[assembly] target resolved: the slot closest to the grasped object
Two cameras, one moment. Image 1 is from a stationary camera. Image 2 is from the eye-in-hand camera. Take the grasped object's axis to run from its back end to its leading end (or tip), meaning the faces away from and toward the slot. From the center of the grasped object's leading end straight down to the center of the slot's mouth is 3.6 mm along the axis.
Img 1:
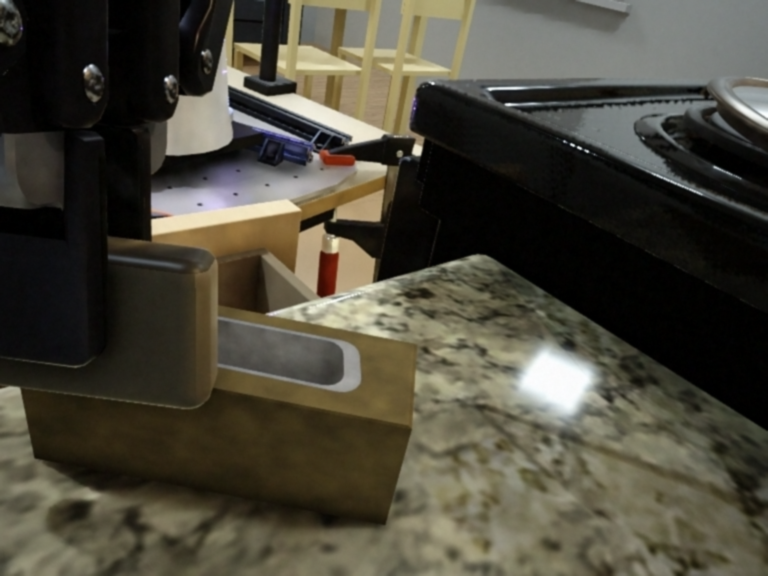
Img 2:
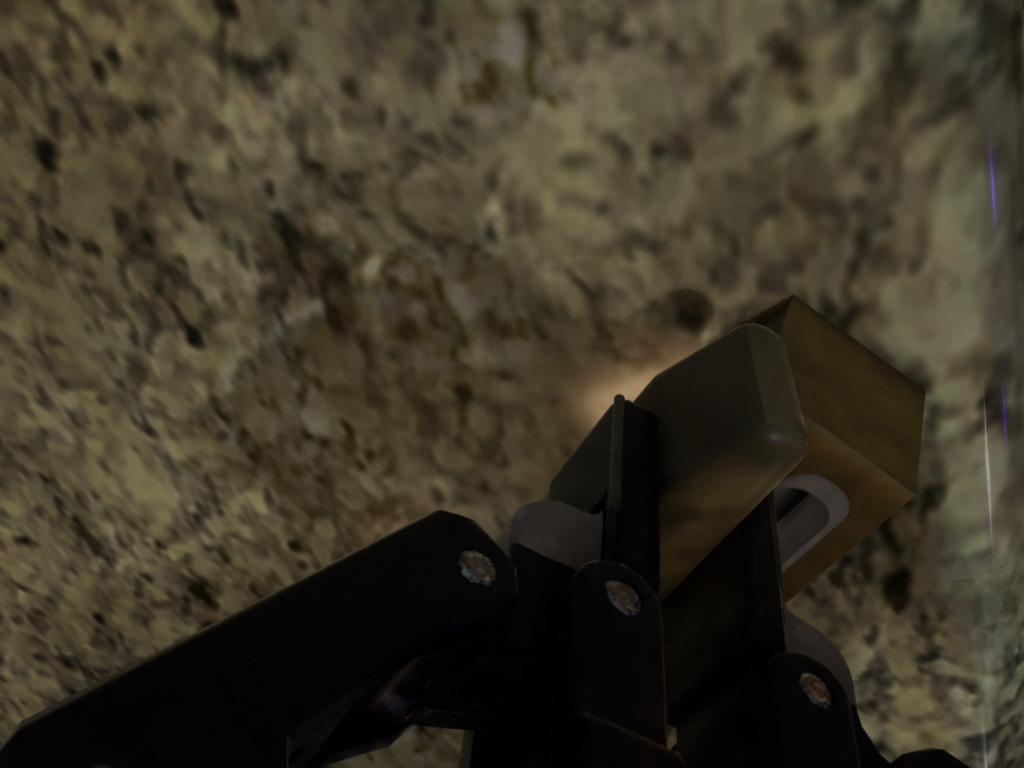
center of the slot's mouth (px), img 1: [224, 342]
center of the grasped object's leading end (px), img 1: [71, 380]
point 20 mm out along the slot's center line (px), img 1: [227, 266]
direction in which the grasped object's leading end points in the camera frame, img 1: [-0.10, 0.95, 0.29]
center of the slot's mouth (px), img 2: [698, 579]
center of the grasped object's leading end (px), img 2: [648, 435]
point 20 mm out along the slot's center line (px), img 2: [672, 659]
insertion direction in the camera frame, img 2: [0.33, -0.50, 0.80]
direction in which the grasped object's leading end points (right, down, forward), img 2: [0.08, -0.57, 0.82]
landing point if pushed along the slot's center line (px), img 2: [653, 423]
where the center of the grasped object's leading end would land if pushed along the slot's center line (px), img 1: [73, 395]

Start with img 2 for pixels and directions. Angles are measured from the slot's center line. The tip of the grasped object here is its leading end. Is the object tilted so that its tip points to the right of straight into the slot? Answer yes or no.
no

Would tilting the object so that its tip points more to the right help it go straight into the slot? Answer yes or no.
yes

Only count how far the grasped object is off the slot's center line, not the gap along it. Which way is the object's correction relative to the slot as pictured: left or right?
Right

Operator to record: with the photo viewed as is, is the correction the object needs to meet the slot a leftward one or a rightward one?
Rightward

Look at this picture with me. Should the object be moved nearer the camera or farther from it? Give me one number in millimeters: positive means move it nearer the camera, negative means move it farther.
-27.9 mm
